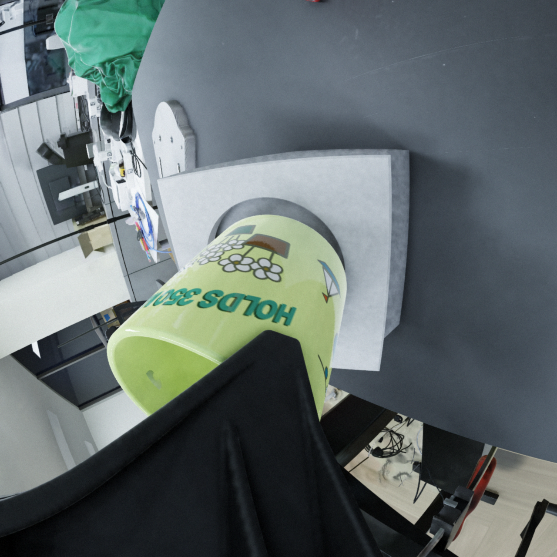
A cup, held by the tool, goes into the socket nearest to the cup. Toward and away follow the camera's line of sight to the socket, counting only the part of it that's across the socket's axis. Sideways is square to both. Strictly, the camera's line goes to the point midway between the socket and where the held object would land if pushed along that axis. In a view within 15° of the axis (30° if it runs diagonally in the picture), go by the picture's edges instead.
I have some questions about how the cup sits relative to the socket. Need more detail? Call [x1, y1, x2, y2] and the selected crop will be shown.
[180, 130, 460, 410]
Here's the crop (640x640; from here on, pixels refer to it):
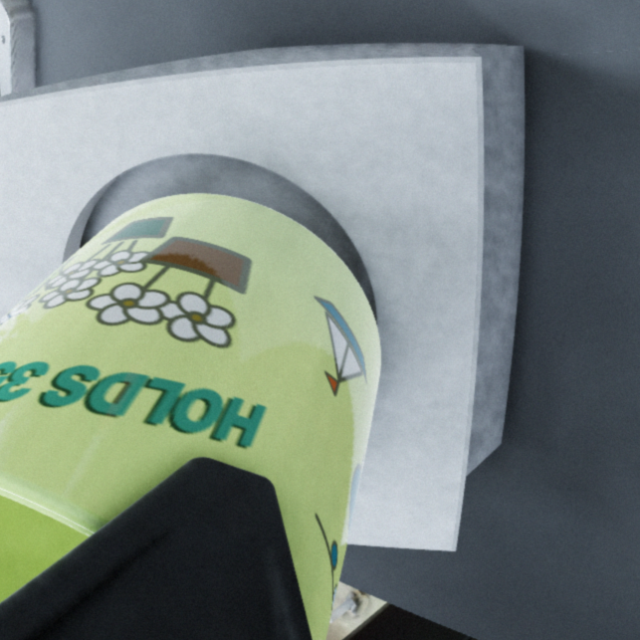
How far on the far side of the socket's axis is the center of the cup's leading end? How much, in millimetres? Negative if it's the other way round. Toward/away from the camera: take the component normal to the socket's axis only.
+0.8
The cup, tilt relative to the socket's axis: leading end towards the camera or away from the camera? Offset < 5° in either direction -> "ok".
ok
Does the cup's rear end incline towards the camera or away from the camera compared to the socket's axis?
Away
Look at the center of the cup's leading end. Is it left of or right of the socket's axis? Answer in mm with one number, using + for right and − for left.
+6.2
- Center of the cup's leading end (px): (219, 343)
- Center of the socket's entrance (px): (208, 318)
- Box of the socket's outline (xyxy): [60, 154, 377, 451]
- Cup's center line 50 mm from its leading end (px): (145, 473)
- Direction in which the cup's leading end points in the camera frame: [0.29, -0.52, 0.80]
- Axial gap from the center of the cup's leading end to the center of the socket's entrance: 6.1 mm
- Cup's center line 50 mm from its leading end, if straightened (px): (147, 463)
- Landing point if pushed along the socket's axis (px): (226, 333)
